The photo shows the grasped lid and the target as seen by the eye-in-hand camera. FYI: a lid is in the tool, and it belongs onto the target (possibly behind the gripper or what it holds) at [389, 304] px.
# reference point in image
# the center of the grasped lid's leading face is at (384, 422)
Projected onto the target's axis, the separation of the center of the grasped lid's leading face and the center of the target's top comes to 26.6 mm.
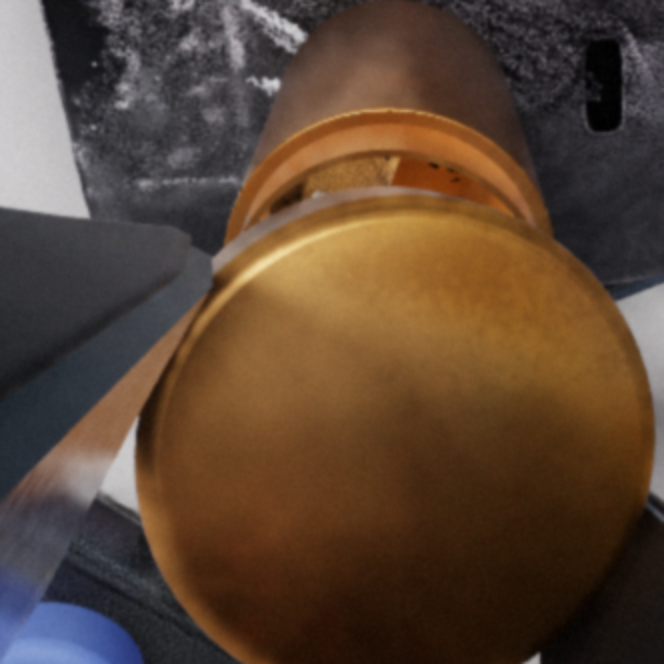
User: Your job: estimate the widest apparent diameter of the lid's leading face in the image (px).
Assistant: 469
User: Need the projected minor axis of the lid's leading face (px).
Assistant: 444
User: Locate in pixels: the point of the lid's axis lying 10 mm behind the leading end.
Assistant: (409, 463)
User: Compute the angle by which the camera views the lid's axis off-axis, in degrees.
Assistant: 18
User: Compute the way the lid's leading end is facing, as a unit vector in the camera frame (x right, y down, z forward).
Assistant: [-0.21, -0.20, 0.96]
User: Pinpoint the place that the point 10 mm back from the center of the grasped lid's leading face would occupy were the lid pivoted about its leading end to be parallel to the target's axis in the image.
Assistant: (381, 507)
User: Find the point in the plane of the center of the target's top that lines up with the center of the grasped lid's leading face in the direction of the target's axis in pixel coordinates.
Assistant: (389, 267)
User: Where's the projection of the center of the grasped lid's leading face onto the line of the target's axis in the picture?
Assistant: (384, 466)
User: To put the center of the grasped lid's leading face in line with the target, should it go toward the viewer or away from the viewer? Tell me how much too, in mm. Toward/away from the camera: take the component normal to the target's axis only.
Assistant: 3.8 mm away
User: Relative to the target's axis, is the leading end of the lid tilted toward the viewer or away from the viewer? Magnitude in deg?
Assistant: 18 deg away
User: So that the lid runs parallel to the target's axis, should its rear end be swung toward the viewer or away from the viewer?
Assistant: away
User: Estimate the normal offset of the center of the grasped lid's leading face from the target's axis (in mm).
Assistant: 3.8
